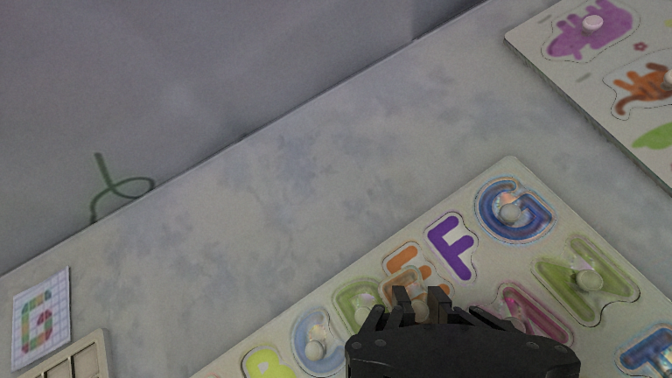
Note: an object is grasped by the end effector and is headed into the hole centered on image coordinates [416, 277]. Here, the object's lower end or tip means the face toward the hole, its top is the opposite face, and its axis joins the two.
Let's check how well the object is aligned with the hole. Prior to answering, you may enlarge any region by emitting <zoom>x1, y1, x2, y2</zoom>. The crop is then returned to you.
<zoom>320, 188, 510, 378</zoom>
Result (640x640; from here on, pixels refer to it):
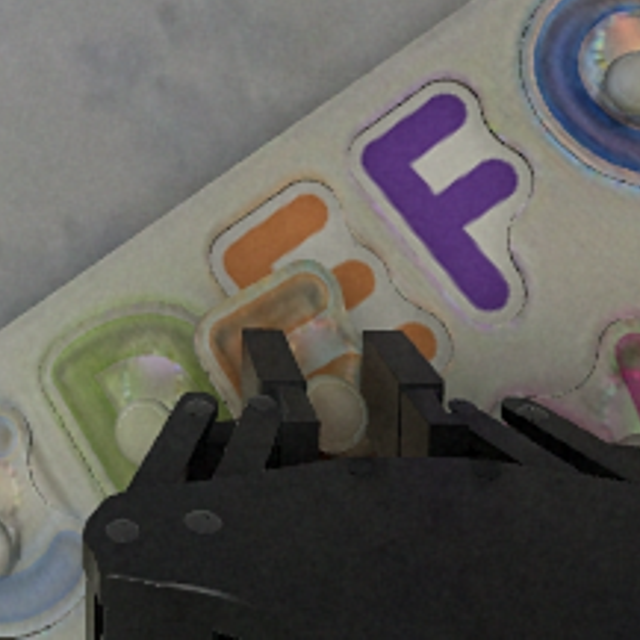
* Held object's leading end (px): (317, 397)
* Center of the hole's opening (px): (324, 299)
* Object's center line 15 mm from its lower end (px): (337, 391)
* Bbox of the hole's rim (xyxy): [193, 162, 468, 450]
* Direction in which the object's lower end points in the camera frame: [0.01, 0.42, 0.91]
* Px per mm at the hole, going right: 5.1

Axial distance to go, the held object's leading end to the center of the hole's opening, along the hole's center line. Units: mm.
Unclear from nearly end-on: about 3 to 27 mm. A look from the side would settle it.
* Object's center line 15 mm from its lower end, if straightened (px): (313, 398)
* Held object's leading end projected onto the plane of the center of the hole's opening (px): (321, 396)

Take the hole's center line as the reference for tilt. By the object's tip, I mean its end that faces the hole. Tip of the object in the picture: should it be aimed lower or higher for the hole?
higher

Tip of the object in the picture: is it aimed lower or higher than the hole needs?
lower

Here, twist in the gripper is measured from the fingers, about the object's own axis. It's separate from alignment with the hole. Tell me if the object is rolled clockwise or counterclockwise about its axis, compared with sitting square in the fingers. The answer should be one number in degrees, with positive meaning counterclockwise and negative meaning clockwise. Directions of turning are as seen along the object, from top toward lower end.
31.2

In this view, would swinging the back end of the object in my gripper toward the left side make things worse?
No

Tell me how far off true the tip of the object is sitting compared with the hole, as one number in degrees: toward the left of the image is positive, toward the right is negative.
15.3°

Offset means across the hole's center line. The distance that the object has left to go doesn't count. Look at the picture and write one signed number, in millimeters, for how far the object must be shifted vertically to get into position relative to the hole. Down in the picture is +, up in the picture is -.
-18.3 mm

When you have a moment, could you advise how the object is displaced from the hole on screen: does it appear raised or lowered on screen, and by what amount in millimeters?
Lowered, 18.3 mm

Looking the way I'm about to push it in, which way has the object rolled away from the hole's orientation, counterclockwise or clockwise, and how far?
Clockwise, 3.6°.

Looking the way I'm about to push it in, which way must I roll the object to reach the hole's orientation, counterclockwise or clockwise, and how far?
Counterclockwise, 3.6°.
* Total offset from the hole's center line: 18.4 mm
